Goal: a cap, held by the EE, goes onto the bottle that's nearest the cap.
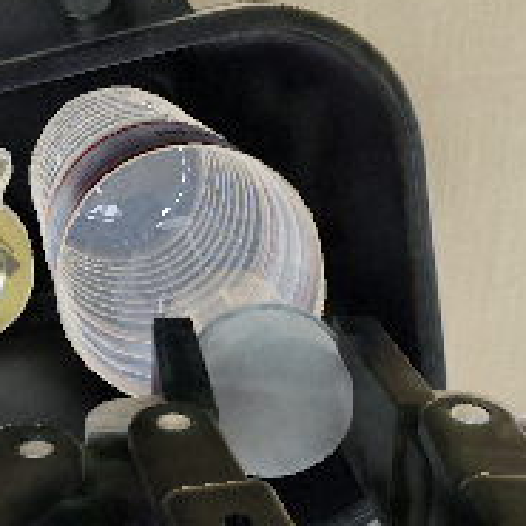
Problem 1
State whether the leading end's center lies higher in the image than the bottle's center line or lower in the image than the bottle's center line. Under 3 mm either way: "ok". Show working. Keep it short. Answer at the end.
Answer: Leading end at (262, 376), bottle at (242, 354)
Gap along the axis ≈ 11.7 mm
Pushed straight on, it lands at (245, 352)
Its miss has a component of 2.4 px up in the image
Scale that way ≈ 4.92 px/mm
Offset = 2.4 / 4.92 = 0.5 mm
So: ok

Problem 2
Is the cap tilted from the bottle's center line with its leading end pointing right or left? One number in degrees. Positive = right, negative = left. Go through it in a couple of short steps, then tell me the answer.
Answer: Leading end at (262, 376)
10 mm back along its center line: (272, 403)
If it were straight, that would be at (278, 400)
The difference has a component of 5.9 px left
At about 5.82 px/mm, that's 5.9 / 5.82 = 1.0 mm
Its tail end leans asin(1.0 / 10) = 6° that way, so its leading end points right
So: +6

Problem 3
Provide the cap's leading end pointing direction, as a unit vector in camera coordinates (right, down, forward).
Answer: [0.00, -0.36, 0.93]
